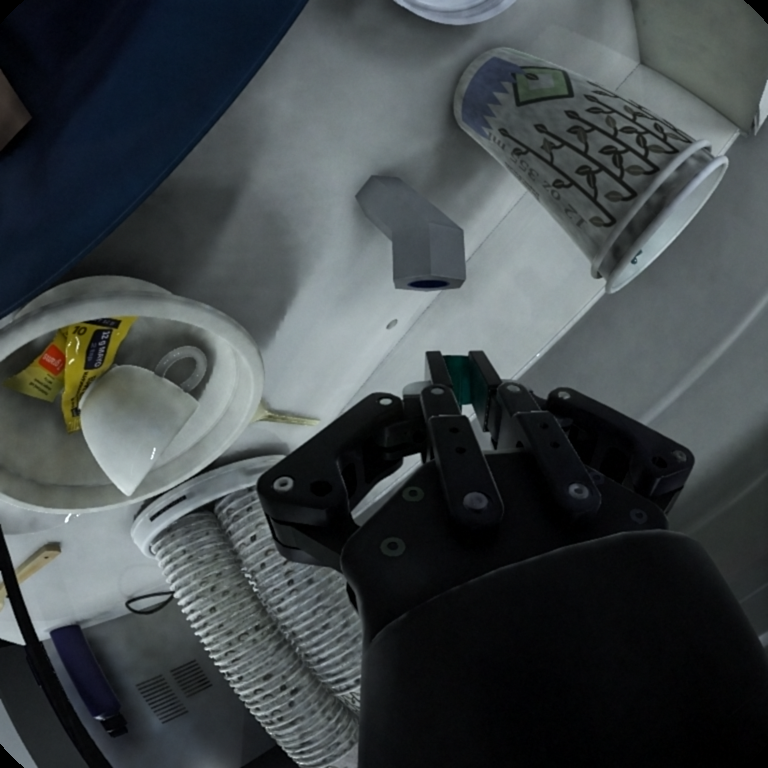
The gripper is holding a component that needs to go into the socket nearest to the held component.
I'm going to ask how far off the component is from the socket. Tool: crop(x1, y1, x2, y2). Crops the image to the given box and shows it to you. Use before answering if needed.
crop(370, 250, 530, 410)
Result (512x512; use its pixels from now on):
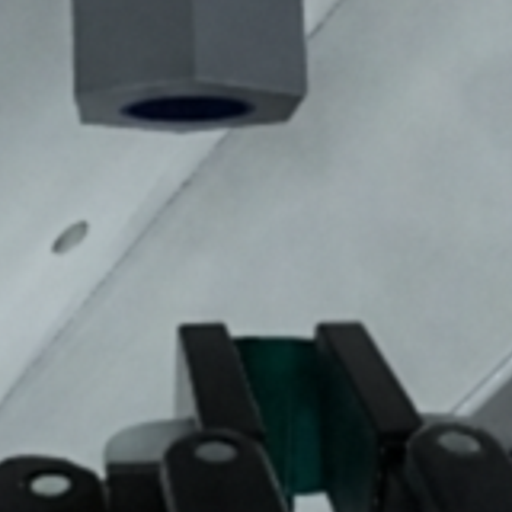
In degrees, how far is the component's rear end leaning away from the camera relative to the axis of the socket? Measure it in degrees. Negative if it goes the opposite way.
-1
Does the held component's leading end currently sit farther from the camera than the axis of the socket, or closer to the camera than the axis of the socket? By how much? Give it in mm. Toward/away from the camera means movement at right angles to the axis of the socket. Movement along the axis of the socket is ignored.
Can't tell exactly from this view: probably between 5.0 mm closer and 5.0 mm farther. A closer look or another angle would help.
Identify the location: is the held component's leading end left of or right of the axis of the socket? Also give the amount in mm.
right, 11.5 mm
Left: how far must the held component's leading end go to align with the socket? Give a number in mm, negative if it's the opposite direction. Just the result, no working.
11.5
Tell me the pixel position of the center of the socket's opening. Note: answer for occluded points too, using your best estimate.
(188, 110)
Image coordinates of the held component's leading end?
(269, 338)
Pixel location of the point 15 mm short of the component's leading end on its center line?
(268, 438)
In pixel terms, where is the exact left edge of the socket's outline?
(127, 111)
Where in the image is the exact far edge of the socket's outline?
(190, 121)
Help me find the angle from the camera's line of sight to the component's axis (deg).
88°
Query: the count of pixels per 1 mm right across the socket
6.5
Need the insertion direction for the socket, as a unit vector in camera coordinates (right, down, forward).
[-0.02, -1.00, -0.06]
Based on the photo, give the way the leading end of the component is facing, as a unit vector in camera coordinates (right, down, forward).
[0.01, -1.00, -0.04]
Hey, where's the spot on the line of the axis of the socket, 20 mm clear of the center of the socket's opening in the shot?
(191, 237)
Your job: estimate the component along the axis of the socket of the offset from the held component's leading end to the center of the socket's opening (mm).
35.5 mm
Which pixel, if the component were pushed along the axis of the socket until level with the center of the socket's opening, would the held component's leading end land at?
(263, 104)
